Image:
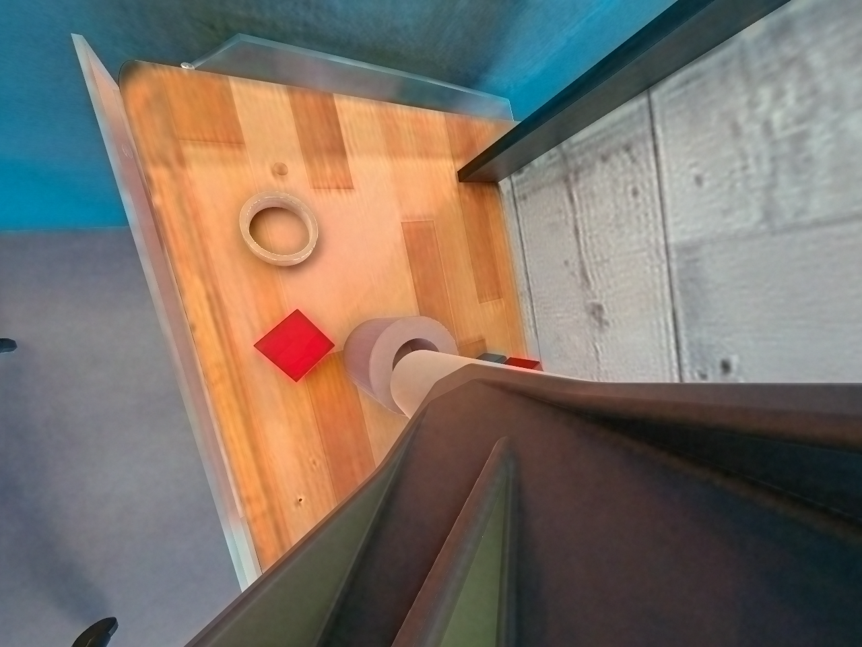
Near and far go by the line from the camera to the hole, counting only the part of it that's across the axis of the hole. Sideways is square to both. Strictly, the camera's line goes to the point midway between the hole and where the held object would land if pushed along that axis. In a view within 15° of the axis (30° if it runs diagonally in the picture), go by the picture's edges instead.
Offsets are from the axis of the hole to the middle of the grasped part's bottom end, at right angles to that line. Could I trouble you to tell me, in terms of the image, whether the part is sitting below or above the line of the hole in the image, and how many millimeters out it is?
Below, 6.9 mm
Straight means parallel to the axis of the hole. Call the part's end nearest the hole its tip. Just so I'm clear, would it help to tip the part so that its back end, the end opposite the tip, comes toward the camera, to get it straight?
No
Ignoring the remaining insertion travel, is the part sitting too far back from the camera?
No.
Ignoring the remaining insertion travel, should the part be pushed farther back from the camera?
Yes.
